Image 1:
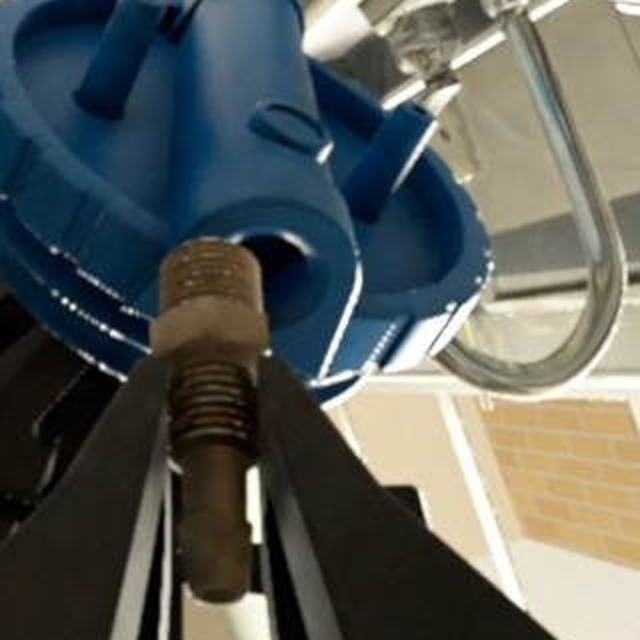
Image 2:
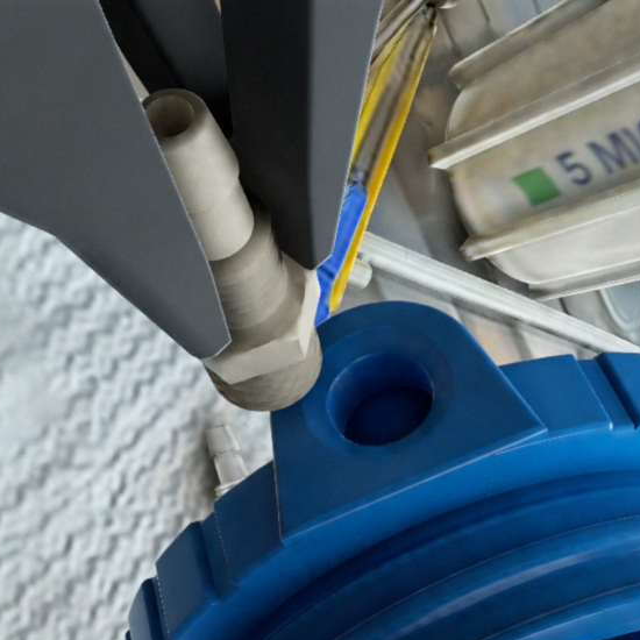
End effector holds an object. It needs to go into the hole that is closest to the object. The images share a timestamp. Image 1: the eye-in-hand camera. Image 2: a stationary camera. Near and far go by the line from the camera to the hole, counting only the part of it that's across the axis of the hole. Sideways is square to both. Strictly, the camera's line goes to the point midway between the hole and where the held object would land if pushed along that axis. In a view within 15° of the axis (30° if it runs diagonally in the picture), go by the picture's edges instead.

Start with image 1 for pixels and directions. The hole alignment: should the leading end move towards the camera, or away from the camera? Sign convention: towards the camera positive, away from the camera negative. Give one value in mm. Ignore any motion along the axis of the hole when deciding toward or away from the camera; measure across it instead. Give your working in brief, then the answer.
Image 1: leading end at (209, 268), hole at (264, 280)
Image 2: leading end at (266, 362), hole at (376, 389)
Let g be the gap along the axis, d the offset away from image 1's camera, and s the offset to the right in image 1
s ≈ -7.6 mm
In image 1 it looks -2.1 mm out along the axis: 0.6 g + 0.8 d + 0.04 s = -2.1
In image 2 it looks 8.3 mm out along the axis: 0.58 g - 0.74 d + 0.35 s = 8.3
Solving: g = 8.2 mm, d = -8.4 mm
=> -8.4
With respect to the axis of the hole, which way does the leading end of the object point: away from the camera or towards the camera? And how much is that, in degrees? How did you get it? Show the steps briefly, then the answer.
If it were straight, the object would be seen about 36° from end-on
It's seen about 49° from end-on
Its rear end leans 49 - 36 = 13° away from the camera, so its leading end points towards the camera
=> Towards, 13 degrees
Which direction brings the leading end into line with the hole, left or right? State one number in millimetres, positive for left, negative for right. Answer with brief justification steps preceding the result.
Leading end at (209, 268), hole at (264, 280)
Gap along the axis ≈ 8.1 mm
Pushed straight in, it lands at (209, 235)
Its miss has a component of 52.8 px left
Scale that way ≈ 6.9 px/mm
Offset = 52.8 / 6.9 = 7.7 mm
=> -7.7
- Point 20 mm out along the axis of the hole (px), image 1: (271, 373)
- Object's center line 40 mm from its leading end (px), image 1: (217, 554)
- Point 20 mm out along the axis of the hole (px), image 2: (331, 290)
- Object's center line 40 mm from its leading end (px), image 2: (182, 152)
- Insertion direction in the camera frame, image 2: [0.17, 0.47, 0.87]
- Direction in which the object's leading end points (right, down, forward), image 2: [0.00, 0.34, 0.94]
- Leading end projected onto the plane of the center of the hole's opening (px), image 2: (287, 398)
